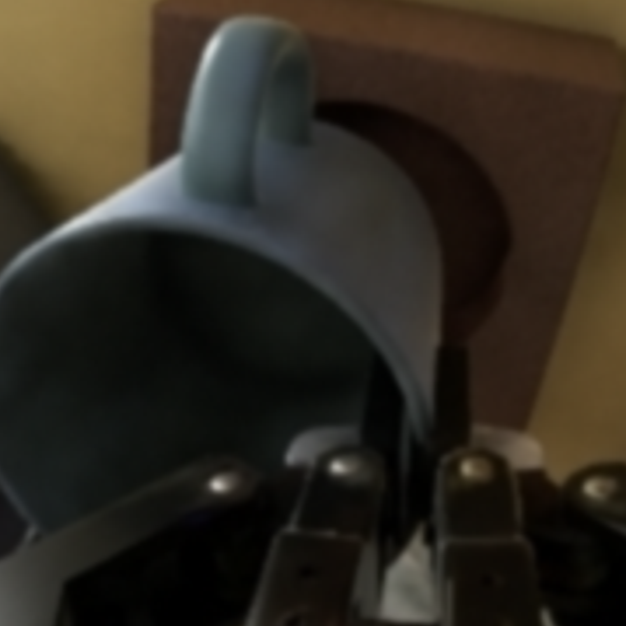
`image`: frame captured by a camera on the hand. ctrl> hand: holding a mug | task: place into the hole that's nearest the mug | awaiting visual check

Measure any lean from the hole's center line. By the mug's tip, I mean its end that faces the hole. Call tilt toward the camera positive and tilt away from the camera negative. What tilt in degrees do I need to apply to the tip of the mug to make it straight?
+10°
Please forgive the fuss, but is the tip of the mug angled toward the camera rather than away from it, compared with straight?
No
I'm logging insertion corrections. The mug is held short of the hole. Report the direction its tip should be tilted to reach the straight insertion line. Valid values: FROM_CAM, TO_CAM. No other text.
TO_CAM
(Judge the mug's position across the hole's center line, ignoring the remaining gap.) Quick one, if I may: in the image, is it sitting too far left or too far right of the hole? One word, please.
left
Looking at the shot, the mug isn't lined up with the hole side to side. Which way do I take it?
Right
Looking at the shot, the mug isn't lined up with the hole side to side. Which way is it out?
Left
